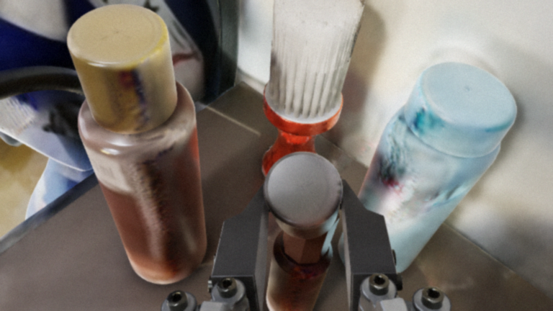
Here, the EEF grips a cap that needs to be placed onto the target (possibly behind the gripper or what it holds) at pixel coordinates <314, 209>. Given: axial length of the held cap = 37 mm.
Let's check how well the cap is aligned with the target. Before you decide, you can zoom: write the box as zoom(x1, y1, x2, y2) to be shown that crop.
zoom(230, 110, 380, 260)
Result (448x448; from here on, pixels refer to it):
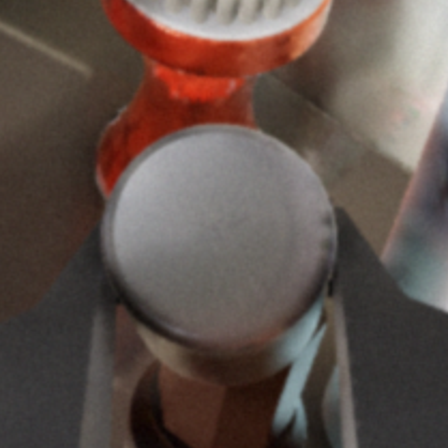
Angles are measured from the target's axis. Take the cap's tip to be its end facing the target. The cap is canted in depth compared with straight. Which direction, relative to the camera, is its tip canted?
Away from the camera
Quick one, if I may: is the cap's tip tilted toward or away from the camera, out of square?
Away
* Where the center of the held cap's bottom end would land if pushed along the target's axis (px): (220, 309)
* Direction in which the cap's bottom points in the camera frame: [0.10, 0.31, 0.95]
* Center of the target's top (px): (251, 298)
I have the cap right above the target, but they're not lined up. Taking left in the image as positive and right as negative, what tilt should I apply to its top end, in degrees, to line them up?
-4°
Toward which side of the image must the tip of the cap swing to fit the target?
Left
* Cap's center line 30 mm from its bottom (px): (215, 243)
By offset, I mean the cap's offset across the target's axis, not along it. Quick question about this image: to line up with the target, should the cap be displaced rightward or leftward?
It should be displaced rightward.
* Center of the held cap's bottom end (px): (225, 289)
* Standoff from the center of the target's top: 5.8 mm
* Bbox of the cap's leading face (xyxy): [129, 196, 322, 386]
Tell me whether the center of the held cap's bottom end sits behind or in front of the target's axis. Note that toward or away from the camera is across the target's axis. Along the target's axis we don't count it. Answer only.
In front
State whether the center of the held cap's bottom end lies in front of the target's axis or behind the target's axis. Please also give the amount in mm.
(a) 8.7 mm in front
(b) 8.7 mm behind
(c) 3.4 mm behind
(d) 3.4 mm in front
d
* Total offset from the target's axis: 5.5 mm
